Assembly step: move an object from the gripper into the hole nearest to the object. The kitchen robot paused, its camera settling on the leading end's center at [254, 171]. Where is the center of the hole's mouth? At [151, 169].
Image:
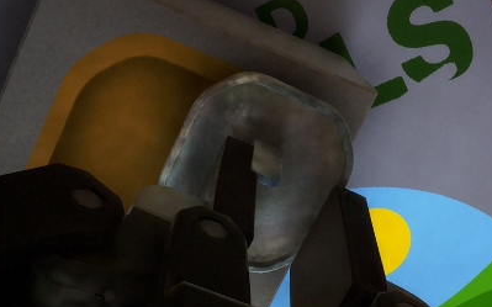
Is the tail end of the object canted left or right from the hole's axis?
left

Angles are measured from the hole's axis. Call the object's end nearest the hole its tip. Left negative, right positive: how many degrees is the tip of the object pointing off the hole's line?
12°

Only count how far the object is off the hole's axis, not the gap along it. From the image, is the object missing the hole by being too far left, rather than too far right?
No

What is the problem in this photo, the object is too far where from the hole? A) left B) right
B

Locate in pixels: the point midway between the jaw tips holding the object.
[275, 205]

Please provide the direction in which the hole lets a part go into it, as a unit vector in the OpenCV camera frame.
[-0.14, -0.29, 0.95]

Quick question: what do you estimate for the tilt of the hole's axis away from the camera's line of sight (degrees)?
23°

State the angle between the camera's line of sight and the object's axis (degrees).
24°

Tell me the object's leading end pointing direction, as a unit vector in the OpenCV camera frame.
[0.06, -0.31, 0.95]

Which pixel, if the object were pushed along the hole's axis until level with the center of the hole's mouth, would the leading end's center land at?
[249, 159]
